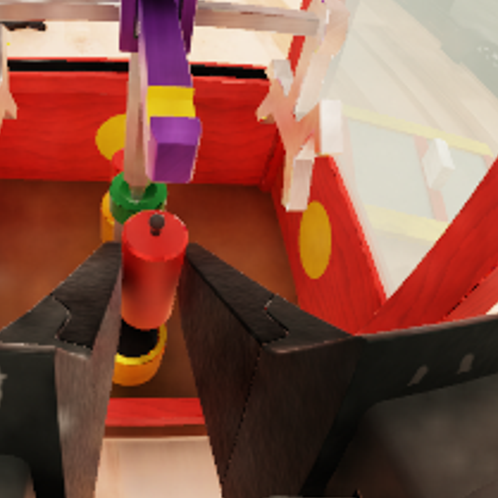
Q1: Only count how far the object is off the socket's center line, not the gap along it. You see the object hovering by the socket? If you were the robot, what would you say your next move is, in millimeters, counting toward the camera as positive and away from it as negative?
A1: +2 mm
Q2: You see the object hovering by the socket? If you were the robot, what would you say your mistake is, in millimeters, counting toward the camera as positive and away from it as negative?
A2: -2 mm
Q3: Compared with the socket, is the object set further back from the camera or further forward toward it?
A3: Further back
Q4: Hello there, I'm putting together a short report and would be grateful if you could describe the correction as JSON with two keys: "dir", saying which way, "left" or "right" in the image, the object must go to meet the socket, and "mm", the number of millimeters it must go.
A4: {"dir": "left", "mm": 2}
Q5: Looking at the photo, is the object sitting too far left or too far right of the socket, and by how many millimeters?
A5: Too far right, 2 mm
